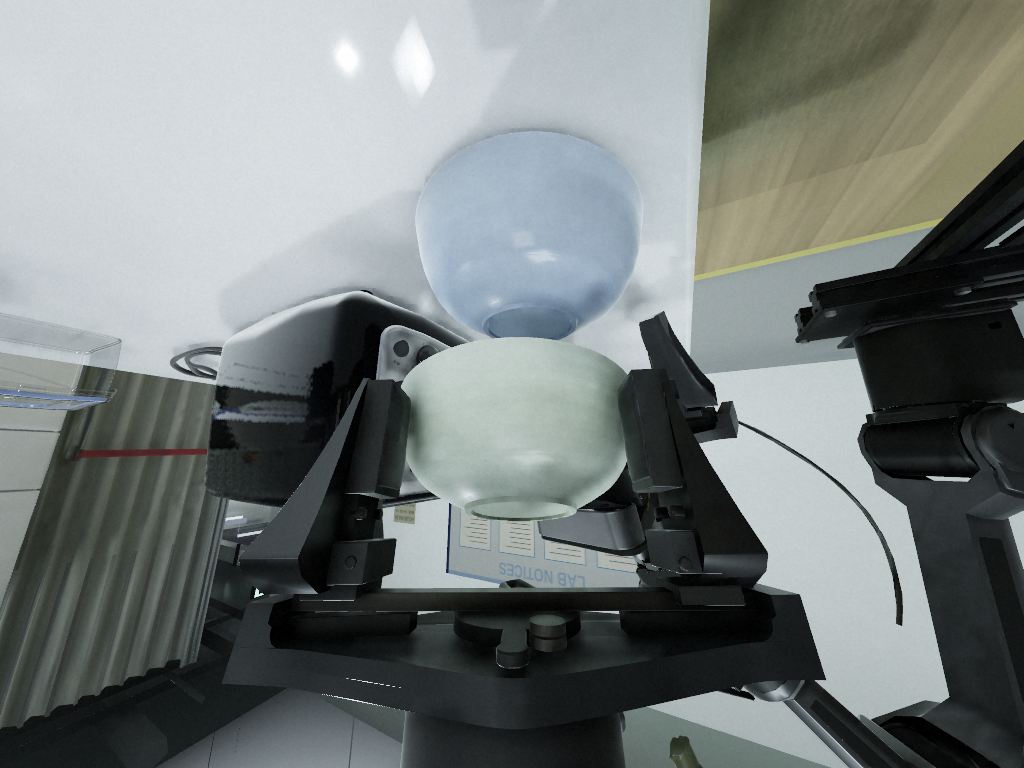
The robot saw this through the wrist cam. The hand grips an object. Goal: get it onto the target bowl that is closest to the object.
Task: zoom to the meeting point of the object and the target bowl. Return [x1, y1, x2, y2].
[340, 290, 690, 640]
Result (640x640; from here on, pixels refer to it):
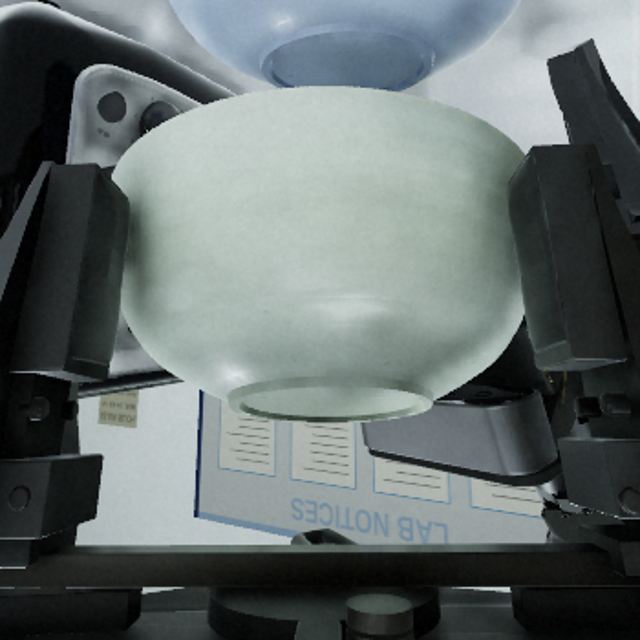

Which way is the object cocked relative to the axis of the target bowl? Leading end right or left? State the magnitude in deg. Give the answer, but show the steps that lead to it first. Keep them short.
Leading end at [323, 219]
50 mm back along its center line: [326, 381]
If it were straight, that would be at [325, 384]
The difference has a component of 2.8 px right
At about 3.48 px/mm, that's 2.8 / 3.48 = 0.8 mm
Its tail end leans asin(0.8 / 50) = 1° that way, so its leading end points left
Answer: 1° left

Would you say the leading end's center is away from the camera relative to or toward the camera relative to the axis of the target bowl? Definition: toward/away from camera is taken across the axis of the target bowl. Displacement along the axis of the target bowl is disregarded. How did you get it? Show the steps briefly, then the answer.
Leading end at [323, 219], target bowl at [346, 70]
Gap along the axis ≈ 44.9 mm
Pushed straight on, it lands at [322, 88]
Its miss has a component of 16.8 px away from the camera
Scale that way ≈ 1.19 px/mm
Offset = 16.8 / 1.19 = 14.1 mm
Answer: away

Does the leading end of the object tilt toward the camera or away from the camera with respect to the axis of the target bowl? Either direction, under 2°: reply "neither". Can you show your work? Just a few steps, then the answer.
If it were straight, the object would be seen about 82° from end-on
It's seen about 62° from end-on
Its tail end leans 82 - 62 = 20° toward the camera, so its leading end points away from the camera
Answer: away
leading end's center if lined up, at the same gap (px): [348, 212]
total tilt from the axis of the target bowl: 19°
